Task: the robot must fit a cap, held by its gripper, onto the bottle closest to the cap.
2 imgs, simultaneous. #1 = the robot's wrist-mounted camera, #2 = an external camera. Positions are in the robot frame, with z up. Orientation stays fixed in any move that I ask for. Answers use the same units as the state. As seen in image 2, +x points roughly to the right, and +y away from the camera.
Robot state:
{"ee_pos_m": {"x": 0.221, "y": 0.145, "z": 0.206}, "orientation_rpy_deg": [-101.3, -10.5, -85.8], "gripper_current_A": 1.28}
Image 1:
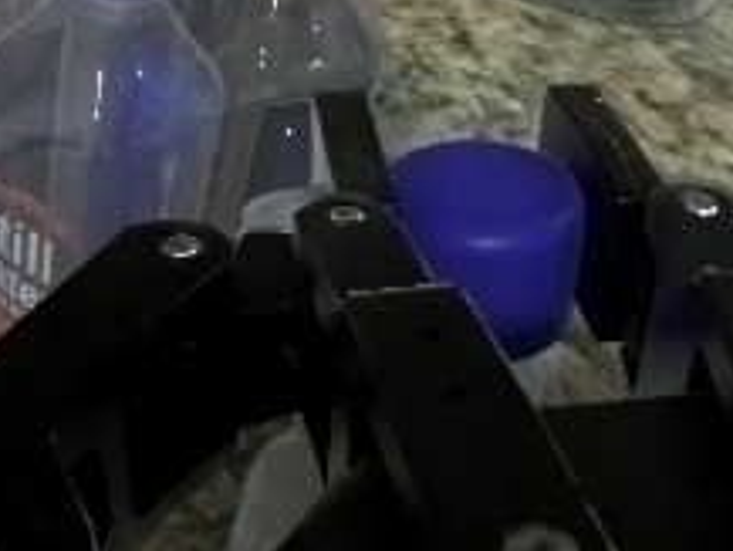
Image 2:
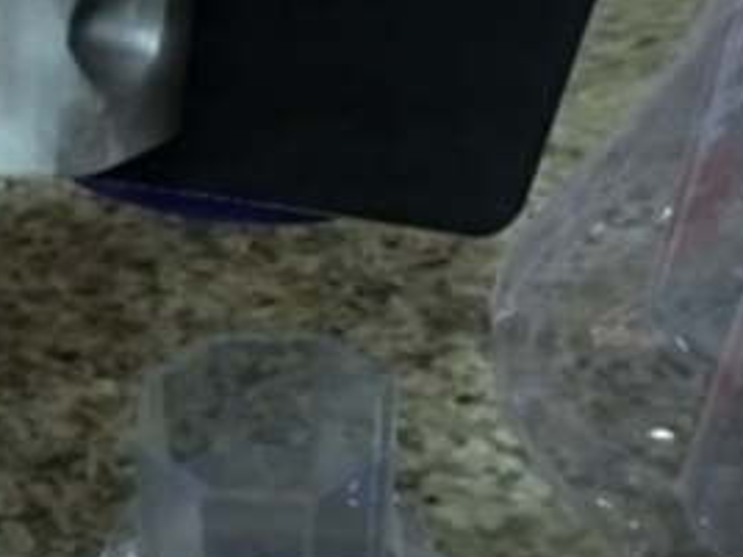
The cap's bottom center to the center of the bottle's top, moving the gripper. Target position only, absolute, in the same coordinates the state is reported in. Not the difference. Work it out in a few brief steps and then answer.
Now at {"x": 0.221, "y": 0.145, "z": 0.206}
Move by {"x": 0.004, "y": -0.010, "z": -0.018}
x: 0.221 + 0.004 = 0.225
y: 0.145 - 0.010 = 0.135
z: 0.206 - 0.018 = 0.188
So: {"x": 0.225, "y": 0.135, "z": 0.188}
